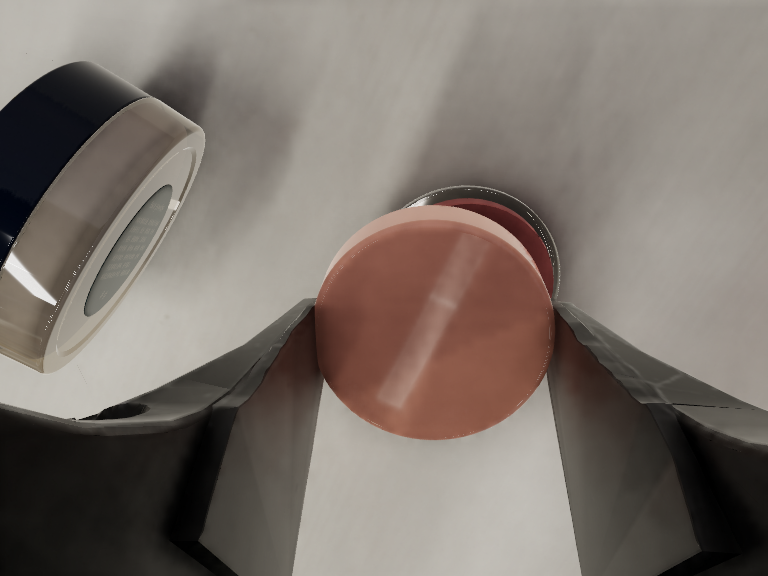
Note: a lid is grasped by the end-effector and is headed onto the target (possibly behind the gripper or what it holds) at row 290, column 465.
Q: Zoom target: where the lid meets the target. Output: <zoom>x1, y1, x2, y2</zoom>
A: <zoom>100, 50, 570, 520</zoom>
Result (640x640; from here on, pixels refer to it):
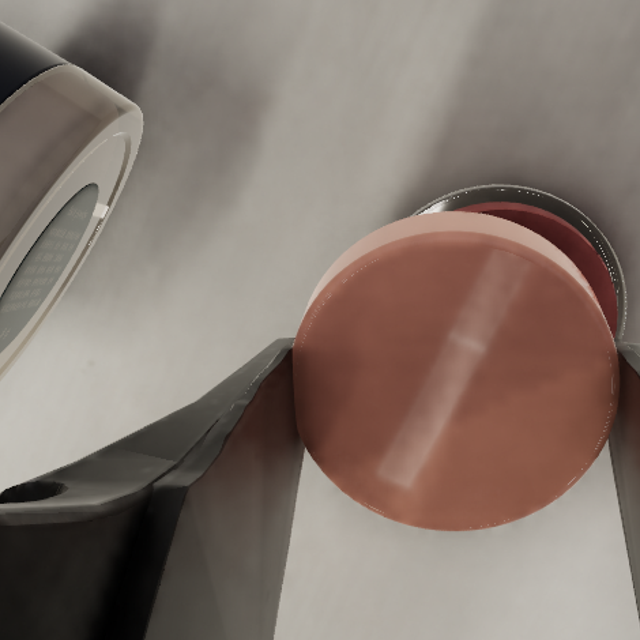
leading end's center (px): [451, 362]
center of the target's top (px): [497, 327]
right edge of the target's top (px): [617, 295]
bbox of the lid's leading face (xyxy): [299, 210, 608, 494]
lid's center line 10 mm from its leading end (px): [451, 385]
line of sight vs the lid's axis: 24°
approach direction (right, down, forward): [0.00, -0.37, 0.93]
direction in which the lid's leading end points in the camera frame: [0.07, -0.36, 0.93]
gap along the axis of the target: 17.4 mm
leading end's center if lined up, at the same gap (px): [509, 362]
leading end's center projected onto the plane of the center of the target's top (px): [444, 326]
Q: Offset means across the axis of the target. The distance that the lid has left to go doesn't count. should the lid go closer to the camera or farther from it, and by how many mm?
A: farther from the camera, 3.0 mm
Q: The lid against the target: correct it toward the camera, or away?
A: away
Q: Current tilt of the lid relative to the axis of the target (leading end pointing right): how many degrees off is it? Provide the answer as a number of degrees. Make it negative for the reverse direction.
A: 4
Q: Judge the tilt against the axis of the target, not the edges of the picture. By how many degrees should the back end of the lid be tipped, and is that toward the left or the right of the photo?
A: 4°, toward the right.
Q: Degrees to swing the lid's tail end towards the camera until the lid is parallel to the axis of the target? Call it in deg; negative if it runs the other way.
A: -1
